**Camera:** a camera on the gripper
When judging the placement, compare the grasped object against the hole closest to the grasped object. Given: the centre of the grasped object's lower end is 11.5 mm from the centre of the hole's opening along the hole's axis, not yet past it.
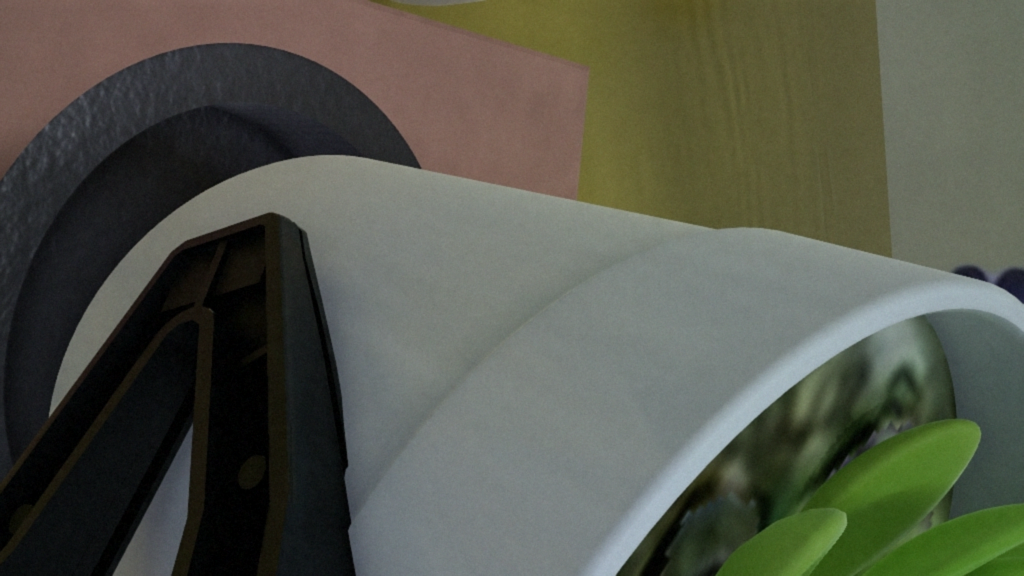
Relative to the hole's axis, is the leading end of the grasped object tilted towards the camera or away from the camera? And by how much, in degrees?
5° away
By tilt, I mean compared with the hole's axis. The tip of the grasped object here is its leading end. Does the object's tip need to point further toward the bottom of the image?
Yes
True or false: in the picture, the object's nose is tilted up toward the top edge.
True
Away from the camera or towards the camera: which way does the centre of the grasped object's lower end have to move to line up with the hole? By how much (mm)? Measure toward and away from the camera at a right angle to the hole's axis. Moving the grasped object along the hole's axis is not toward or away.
0.5 mm away
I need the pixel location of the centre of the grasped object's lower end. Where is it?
x=293, y=395
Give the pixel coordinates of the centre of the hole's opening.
x=249, y=359
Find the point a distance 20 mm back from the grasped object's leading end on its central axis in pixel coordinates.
x=373, y=455
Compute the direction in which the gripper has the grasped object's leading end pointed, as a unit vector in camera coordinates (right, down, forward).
[-0.65, -0.32, 0.69]
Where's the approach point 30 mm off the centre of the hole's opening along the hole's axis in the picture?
x=395, y=392
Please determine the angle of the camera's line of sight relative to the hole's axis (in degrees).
40
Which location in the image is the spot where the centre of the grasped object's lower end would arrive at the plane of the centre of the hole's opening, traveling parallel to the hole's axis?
x=241, y=382
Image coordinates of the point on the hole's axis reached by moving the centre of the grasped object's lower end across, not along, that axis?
x=301, y=371
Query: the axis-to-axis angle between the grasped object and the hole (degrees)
15
